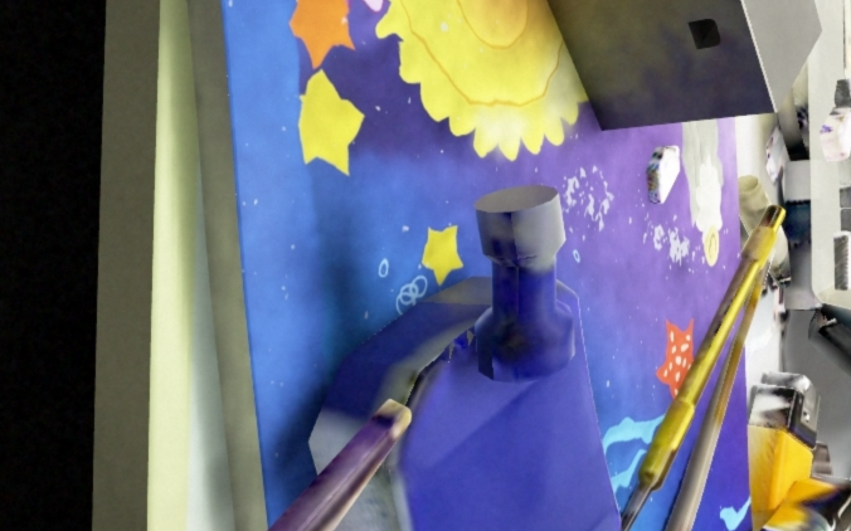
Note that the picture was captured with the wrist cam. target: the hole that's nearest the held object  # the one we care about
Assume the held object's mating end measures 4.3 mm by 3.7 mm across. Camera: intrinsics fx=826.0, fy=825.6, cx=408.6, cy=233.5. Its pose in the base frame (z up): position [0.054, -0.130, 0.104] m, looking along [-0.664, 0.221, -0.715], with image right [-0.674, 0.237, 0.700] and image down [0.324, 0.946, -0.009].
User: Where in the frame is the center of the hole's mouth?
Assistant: [705, 33]

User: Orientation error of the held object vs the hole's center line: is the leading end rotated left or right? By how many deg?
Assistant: right, 2°

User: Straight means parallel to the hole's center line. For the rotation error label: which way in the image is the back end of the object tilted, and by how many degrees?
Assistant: Left, 2°

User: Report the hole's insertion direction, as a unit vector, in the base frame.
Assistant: [-0.94, -0.35, 0.00]

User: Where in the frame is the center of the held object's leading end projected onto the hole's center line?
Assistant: [438, 412]

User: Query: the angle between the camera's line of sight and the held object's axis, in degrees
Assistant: 69°

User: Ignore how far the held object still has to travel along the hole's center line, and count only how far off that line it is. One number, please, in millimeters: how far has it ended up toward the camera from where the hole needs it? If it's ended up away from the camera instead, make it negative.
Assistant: -4.7 mm

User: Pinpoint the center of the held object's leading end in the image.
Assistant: [403, 407]

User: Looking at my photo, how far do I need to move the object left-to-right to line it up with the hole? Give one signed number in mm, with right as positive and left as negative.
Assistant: +3.6 mm

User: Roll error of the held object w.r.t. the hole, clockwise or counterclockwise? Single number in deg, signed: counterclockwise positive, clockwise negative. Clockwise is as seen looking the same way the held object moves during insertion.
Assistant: -16

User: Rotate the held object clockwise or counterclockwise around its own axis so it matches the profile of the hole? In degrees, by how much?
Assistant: counterclockwise, 16°

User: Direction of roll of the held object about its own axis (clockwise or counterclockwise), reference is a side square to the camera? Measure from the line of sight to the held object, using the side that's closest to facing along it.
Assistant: counterclockwise

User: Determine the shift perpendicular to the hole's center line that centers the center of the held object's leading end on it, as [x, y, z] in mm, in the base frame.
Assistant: [0.1, -0.3, 6.0]

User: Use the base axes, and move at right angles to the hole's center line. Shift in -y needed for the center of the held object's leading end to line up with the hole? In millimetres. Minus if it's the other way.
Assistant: 0.3

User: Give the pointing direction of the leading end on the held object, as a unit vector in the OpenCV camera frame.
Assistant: [0.59, -0.64, 0.50]

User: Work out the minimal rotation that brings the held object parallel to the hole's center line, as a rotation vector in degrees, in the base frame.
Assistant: [1, -3, 0]

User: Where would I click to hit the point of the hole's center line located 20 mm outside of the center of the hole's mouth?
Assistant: [661, 95]

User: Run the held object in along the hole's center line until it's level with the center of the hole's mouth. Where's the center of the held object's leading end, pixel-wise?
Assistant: [674, 41]

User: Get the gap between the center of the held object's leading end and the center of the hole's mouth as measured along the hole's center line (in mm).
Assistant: 87.9 mm
